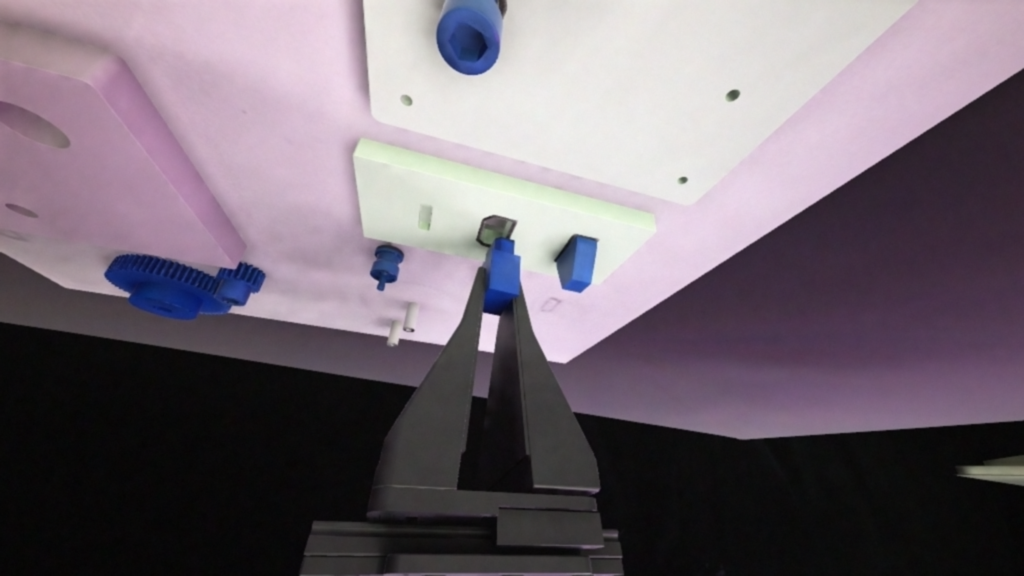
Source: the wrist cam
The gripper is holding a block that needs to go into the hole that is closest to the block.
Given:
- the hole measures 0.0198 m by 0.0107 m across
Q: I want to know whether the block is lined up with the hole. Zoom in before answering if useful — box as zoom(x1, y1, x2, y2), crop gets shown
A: zoom(430, 180, 560, 310)
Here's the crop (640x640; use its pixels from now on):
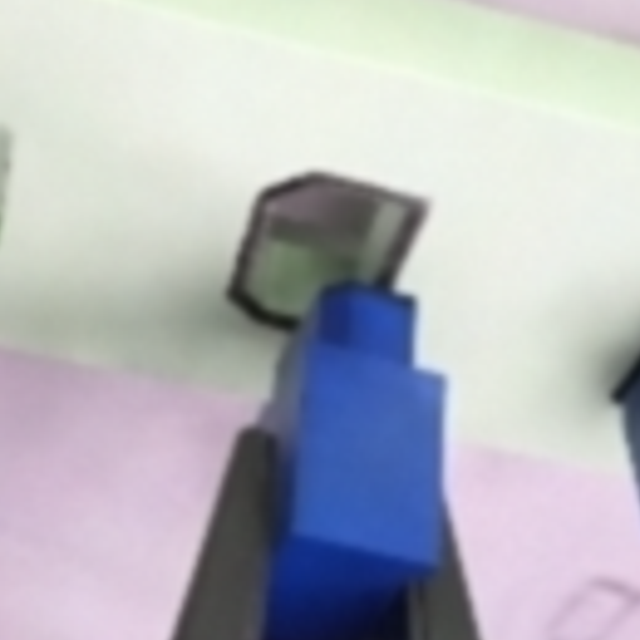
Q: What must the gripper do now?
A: Twist the block 6 deg counterclockwise, as seen from its tail end. Shift the block 2 mm left and 5 mm to the near side. Then slide it straight in.
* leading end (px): (340, 337)
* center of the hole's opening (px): (320, 261)
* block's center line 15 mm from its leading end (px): (329, 485)
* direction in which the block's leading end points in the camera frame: [0.04, -0.87, 0.49]
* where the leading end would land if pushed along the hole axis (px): (344, 298)
